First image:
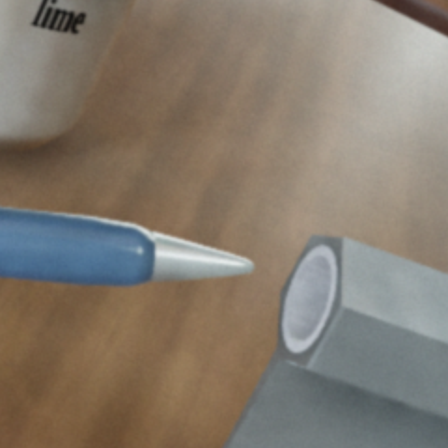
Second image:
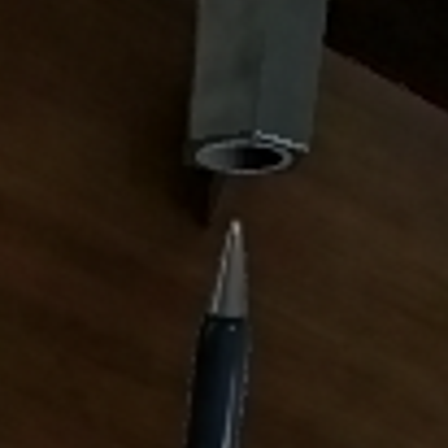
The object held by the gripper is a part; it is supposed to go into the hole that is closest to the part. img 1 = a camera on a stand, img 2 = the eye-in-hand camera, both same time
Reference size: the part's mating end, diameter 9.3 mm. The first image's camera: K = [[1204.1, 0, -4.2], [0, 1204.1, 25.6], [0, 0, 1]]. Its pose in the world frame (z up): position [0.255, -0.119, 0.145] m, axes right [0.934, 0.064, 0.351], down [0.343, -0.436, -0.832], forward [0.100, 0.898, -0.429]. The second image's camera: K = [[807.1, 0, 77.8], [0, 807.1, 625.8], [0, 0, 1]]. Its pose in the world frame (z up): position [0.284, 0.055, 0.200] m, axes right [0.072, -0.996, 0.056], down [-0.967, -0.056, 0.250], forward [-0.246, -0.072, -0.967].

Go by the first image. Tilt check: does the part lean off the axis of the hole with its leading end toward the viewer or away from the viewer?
Toward
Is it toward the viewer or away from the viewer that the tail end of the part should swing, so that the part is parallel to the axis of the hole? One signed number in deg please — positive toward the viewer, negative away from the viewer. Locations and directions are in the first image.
+5
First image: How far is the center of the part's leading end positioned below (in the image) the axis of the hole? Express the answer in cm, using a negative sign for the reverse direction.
-0.16
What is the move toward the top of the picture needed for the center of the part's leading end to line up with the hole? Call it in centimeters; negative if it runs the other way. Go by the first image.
-0.16
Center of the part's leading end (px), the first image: [254, 267]
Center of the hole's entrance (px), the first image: [308, 298]
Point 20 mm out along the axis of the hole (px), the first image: [181, 253]
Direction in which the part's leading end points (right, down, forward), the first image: [0.99, 0.11, 0.04]
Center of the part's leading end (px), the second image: [236, 217]
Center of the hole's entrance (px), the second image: [243, 158]
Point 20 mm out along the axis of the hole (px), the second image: [229, 287]
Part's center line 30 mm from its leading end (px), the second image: [216, 399]
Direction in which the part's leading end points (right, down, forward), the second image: [0.03, -0.88, -0.48]
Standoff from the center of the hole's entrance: 0.93 cm
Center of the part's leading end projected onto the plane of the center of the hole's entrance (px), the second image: [243, 154]
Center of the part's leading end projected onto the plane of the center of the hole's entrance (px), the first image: [313, 288]
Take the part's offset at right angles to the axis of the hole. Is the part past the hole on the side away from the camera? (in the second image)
No
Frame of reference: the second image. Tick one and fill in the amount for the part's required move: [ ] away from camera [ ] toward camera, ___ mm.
Away from camera, 1.7 mm
